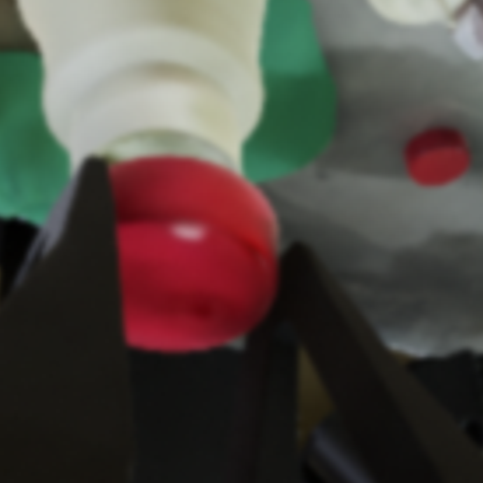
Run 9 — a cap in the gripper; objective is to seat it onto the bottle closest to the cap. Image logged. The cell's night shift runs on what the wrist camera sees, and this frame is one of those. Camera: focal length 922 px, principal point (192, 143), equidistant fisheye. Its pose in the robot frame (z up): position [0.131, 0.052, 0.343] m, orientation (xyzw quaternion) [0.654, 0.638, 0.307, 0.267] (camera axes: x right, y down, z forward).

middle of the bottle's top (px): (157, 188)
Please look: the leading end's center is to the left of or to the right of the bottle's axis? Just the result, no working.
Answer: right
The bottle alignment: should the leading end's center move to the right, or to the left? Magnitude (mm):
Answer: left, 2 mm
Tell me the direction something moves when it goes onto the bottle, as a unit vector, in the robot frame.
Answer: [0.00, 0.00, -1.00]
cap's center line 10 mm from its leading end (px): (168, 274)
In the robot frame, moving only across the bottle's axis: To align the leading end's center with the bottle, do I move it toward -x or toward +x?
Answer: +x
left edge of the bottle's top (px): (71, 193)
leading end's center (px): (171, 232)
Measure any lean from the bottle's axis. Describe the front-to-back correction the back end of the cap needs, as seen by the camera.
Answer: Leaning away from the camera
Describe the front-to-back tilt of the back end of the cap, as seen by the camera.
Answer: Leaning toward the camera
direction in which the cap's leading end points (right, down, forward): [0.04, -0.67, 0.74]
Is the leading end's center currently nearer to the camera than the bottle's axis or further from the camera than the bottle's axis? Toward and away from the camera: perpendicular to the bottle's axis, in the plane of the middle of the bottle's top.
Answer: nearer
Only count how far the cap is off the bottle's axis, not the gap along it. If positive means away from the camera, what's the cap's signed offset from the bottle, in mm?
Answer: -4 mm
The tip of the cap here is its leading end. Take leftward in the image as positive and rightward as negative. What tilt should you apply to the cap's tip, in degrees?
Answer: 6°
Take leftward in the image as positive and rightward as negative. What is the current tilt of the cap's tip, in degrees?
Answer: -6°
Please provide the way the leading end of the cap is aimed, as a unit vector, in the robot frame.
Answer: [0.10, 0.10, -0.99]
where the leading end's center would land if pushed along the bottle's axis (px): (167, 174)
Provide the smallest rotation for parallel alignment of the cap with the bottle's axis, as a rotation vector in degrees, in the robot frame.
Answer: [-6, 6, 0]
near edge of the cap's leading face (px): (168, 154)
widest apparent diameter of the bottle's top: 171 px
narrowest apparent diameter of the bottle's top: 108 px
